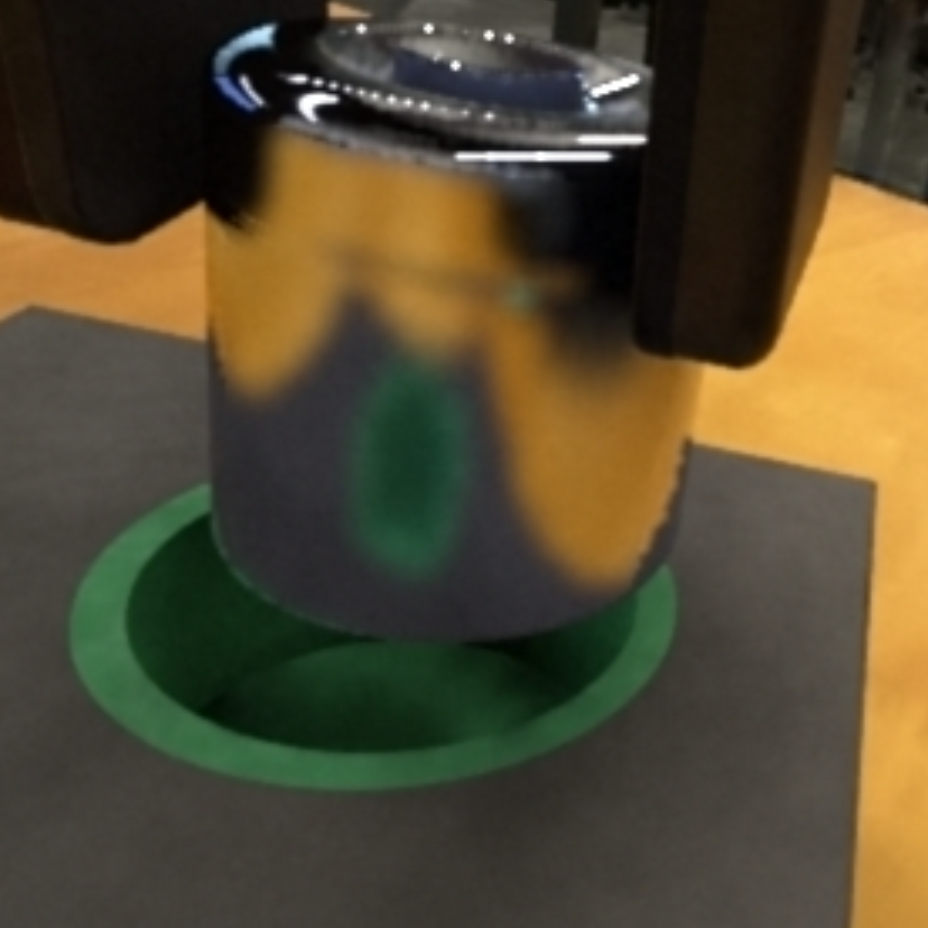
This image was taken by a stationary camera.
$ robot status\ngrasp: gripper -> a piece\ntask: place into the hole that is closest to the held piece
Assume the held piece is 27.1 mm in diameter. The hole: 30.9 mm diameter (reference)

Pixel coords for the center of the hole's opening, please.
[404, 586]
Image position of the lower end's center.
[462, 511]
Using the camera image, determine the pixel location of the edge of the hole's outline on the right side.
[637, 587]
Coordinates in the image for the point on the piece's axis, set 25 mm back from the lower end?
[490, 127]
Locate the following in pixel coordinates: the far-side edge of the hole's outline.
[418, 466]
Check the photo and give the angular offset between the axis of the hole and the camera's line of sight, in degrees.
53°
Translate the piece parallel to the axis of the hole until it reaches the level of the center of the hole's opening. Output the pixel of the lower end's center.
[452, 614]
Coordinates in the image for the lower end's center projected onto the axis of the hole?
[412, 483]
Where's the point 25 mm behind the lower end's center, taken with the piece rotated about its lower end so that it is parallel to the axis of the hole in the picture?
[499, 130]
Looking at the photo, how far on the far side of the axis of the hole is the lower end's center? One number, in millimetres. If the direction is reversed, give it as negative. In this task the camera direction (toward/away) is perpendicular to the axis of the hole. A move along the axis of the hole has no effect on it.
-3.1
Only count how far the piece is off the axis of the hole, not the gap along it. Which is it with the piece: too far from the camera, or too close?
Too close to the camera, 3.1 mm.
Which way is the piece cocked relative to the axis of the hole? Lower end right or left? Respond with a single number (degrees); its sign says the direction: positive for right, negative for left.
1
